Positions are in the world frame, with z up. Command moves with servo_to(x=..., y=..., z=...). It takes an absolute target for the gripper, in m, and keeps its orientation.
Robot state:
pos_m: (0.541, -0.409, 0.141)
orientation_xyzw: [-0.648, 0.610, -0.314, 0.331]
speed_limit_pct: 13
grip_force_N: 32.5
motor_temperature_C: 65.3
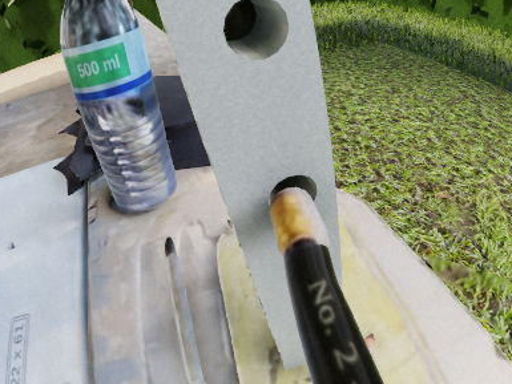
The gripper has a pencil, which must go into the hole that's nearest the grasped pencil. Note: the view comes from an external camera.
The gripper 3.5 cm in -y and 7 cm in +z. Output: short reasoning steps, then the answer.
Now at (0.541, -0.409, 0.141)
Move by (0.000, -0.035, 0.070)
x: 0.541 + 0.000 = 0.541
y: -0.409 - 0.035 = -0.444
z: 0.141 + 0.070 = 0.211
=> servo_to(x=0.541, y=-0.444, z=0.211)
